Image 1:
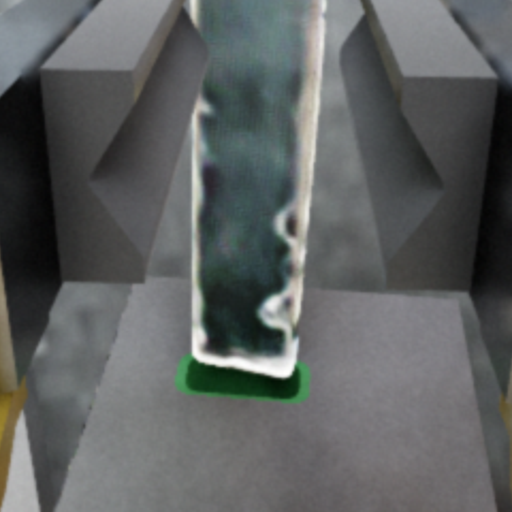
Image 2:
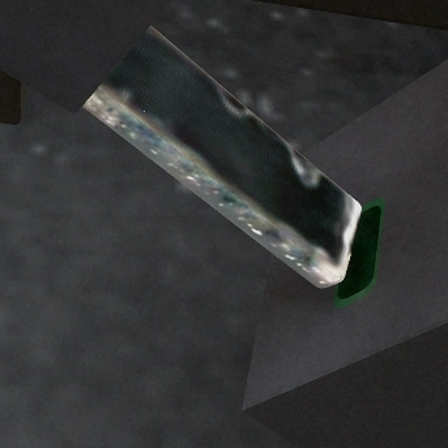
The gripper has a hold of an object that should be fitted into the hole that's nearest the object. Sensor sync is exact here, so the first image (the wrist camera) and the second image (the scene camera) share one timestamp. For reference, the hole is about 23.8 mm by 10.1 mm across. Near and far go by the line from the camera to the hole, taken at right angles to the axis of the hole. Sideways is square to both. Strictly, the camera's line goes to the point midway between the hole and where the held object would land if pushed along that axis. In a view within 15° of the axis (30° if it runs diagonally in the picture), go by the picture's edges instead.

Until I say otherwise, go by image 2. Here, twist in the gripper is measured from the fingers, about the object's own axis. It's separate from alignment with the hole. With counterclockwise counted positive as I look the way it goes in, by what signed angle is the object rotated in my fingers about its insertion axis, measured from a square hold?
-11°

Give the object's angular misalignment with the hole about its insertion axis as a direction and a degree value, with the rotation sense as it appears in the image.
clockwise 8 deg

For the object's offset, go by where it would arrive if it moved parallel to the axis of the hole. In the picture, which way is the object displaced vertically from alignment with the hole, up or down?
Down

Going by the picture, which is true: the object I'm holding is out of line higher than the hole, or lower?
lower

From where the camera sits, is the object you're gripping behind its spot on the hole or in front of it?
Behind

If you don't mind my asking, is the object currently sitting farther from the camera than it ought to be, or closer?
farther
